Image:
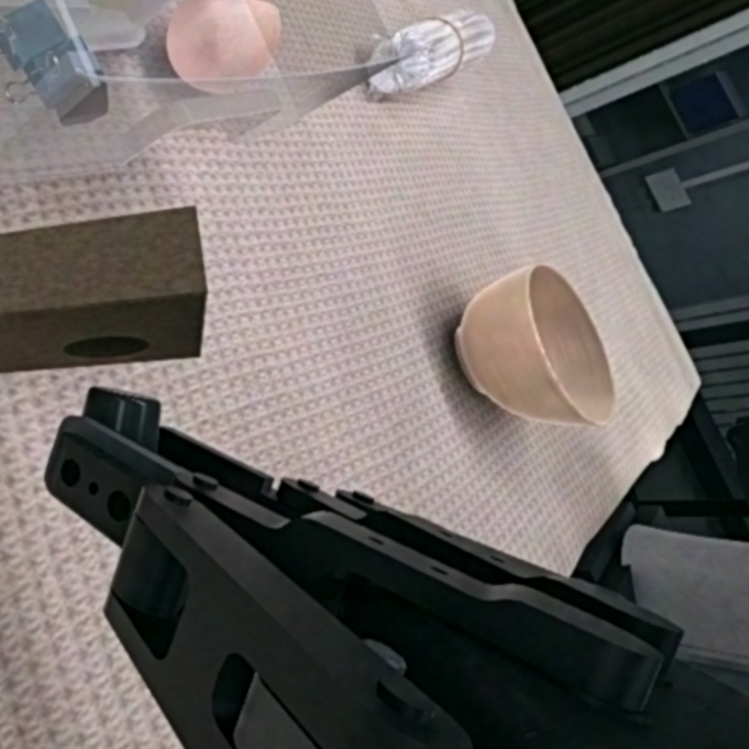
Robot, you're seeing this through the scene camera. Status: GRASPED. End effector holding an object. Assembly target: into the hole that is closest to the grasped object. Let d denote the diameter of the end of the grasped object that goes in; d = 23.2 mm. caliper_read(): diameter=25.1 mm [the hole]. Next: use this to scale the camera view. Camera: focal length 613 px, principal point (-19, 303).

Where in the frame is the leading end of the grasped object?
(125, 392)
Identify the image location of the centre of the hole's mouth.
(105, 347)
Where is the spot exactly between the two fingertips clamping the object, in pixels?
(121, 462)
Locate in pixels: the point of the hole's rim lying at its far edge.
(107, 357)
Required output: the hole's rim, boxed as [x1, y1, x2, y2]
[63, 336, 149, 357]
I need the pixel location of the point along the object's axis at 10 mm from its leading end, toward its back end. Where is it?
(118, 427)
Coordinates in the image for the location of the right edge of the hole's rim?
(149, 344)
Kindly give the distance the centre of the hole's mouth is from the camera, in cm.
18.6 cm
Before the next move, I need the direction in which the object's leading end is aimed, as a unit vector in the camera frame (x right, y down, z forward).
[0.19, -0.98, 0.03]
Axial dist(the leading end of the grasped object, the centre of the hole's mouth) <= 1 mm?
No
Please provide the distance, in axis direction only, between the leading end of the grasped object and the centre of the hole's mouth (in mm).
14.2
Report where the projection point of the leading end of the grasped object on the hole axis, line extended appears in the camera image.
(109, 395)
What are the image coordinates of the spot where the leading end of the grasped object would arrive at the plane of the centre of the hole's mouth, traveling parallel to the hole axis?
(120, 343)
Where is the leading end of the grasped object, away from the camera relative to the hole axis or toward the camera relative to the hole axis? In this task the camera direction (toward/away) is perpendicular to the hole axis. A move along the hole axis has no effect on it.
Toward
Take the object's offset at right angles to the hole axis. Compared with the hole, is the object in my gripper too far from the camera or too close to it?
It's too close to the camera.
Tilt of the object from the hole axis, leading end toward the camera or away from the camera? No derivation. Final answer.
Toward
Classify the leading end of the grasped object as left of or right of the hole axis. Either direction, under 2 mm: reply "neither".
Right
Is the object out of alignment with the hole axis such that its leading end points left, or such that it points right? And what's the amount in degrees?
14.9° right
